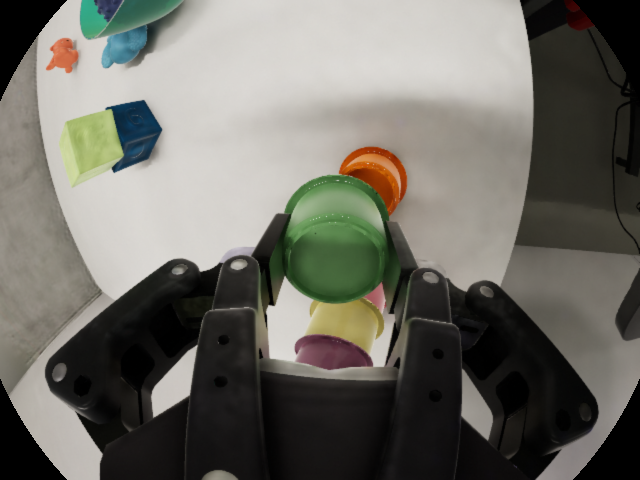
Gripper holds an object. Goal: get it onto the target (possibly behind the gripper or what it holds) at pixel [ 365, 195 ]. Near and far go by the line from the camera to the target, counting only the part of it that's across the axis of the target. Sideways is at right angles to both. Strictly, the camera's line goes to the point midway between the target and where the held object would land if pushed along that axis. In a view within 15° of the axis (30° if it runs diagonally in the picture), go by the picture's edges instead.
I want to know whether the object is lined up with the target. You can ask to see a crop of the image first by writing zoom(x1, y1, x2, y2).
zoom(260, 120, 460, 320)
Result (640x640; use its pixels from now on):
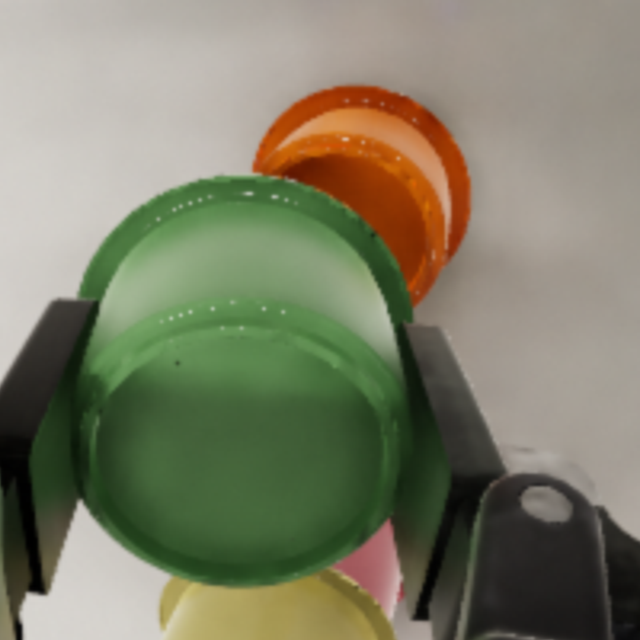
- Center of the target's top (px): x=338, y=240
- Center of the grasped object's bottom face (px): x=243, y=337
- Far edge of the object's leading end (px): x=182, y=462
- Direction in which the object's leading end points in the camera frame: [0.08, -0.50, 0.86]
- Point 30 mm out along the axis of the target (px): x=309, y=303
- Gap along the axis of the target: 31.2 mm
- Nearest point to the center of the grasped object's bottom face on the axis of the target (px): x=308, y=306
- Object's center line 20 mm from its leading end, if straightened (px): x=206, y=400
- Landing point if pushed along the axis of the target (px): x=285, y=267
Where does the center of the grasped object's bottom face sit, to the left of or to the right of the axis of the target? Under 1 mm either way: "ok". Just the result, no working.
Left
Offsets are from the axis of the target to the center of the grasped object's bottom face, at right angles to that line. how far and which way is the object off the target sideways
6.6 mm left
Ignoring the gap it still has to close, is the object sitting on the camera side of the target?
No
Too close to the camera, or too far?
Too far.
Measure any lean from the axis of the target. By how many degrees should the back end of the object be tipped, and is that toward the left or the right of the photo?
13°, toward the left.
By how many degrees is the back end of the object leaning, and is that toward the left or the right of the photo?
13°, toward the right.
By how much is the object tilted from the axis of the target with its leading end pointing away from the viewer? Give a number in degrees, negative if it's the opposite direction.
7
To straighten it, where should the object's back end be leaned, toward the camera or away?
It should be leaned away from the camera.
